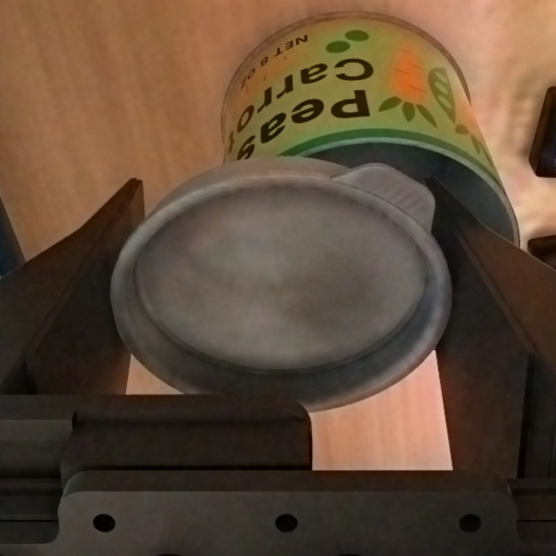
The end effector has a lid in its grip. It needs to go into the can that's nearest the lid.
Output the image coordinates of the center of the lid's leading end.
(280, 273)
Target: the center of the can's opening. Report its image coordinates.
(366, 263)
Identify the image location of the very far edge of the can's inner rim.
(371, 361)
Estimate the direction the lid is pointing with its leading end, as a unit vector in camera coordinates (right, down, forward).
[0.00, -0.57, 0.82]
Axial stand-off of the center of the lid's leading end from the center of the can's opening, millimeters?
5.9 mm
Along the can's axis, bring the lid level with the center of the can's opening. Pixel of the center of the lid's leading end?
(280, 253)
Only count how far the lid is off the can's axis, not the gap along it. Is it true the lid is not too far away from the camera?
Yes
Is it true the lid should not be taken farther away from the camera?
No
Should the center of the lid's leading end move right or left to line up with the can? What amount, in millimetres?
right, 17.8 mm
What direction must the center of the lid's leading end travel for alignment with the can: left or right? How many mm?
right, 17.8 mm
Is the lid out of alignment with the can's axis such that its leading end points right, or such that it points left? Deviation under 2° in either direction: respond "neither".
neither
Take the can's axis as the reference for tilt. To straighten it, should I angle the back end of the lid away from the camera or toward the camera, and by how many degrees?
Toward the camera, 2 degrees
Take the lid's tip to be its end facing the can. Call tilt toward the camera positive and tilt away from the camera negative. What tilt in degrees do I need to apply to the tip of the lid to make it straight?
-2°
